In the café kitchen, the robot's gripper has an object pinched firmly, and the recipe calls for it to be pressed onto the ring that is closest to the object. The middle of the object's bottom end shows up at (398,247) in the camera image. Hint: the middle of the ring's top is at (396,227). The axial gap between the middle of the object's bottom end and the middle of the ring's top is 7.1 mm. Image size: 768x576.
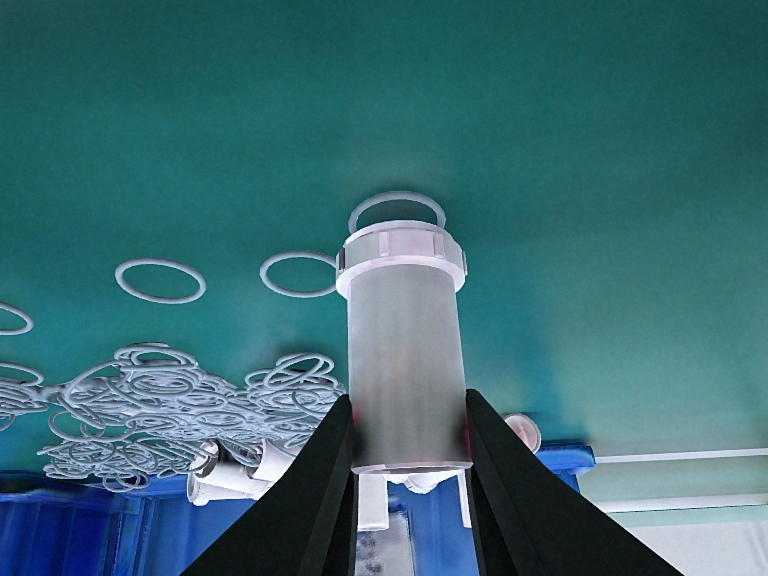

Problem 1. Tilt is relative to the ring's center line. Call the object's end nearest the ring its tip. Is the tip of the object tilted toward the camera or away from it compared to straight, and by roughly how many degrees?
Toward the camera, 7°
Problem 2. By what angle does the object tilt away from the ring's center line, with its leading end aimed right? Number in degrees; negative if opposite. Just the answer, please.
0
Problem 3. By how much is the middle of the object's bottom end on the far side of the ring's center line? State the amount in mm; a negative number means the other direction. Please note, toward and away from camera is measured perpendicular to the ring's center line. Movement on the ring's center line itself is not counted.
-1.7
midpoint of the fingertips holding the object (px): (408,412)
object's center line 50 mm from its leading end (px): (411,468)
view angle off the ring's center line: 53°
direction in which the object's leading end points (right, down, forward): [-0.04, -0.92, 0.39]
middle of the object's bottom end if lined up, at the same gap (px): (398,250)
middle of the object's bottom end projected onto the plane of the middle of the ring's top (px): (396,223)
